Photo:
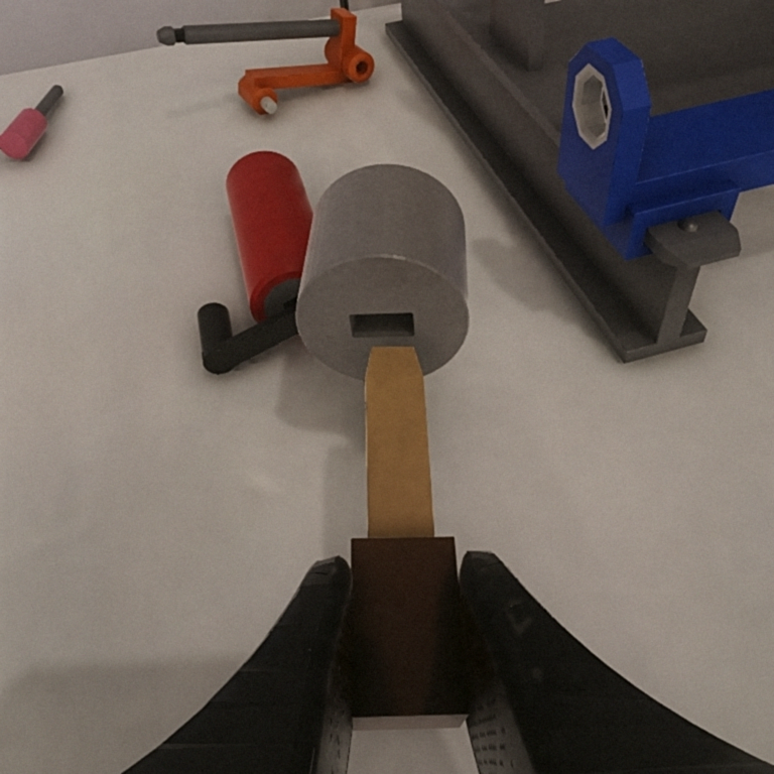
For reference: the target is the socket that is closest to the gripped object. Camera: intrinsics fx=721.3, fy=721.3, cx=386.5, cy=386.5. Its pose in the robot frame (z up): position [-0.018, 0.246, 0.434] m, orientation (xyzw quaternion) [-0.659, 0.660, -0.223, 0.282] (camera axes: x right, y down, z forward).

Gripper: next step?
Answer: Tilt the gripped object's rear end 4 deg left and 7 deg closer to the camera, pivoting on its leading end. Roll it 6 deg counterclockwise, as seen from its rear end. Shift the gripped object 3 mm left and 5 mm farther from the camera. Then slide it straight in.
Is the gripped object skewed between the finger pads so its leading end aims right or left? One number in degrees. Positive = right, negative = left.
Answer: 1
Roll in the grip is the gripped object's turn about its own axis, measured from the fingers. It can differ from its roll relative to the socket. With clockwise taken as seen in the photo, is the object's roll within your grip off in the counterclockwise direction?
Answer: No
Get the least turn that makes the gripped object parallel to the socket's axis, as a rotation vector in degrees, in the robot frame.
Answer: [0, 8, -4]
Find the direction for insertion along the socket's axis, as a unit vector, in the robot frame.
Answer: [1.00, -0.01, 0.00]
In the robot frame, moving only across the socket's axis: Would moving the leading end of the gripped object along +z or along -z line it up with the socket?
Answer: -z
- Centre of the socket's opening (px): (382, 325)
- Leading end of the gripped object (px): (392, 348)
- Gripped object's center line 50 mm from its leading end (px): (402, 574)
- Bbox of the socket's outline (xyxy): [348, 312, 414, 337]
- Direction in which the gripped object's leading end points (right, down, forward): [-0.03, -0.83, 0.56]
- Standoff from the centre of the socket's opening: 12 mm
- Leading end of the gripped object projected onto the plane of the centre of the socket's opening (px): (394, 310)
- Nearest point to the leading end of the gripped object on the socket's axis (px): (379, 363)
